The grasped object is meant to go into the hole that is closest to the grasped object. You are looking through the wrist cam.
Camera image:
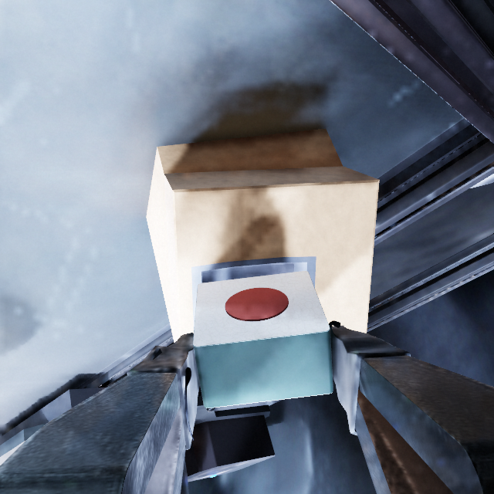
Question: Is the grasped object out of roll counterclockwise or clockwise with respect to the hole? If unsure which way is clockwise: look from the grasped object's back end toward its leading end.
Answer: Counterclockwise
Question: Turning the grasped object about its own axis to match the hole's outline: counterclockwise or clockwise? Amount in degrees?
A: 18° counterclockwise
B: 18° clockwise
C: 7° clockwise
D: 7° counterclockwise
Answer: C
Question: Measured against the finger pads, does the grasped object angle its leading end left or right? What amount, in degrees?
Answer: 1° left
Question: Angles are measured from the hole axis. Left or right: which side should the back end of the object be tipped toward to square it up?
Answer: Right
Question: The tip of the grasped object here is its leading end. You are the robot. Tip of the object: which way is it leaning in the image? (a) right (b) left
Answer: a
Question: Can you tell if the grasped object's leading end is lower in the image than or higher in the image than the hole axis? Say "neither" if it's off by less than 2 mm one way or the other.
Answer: neither
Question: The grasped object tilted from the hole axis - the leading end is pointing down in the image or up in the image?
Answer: Up
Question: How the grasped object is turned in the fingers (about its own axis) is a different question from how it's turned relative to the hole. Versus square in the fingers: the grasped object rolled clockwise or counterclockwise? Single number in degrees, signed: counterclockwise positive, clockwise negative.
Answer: +5
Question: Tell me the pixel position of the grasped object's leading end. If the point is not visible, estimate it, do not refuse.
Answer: (255, 304)
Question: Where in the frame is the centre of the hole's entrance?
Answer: (255, 295)
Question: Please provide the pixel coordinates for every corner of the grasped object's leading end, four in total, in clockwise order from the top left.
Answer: (197, 283), (308, 270), (311, 323), (206, 336)
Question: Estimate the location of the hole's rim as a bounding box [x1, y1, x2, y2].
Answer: [201, 260, 307, 330]
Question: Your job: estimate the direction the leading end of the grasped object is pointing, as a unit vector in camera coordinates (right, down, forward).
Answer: [-0.05, -0.39, 0.92]
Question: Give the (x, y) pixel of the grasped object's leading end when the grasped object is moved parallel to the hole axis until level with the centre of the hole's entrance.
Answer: (251, 296)
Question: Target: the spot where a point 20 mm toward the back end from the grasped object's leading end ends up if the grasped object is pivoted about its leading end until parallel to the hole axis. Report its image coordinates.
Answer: (273, 331)
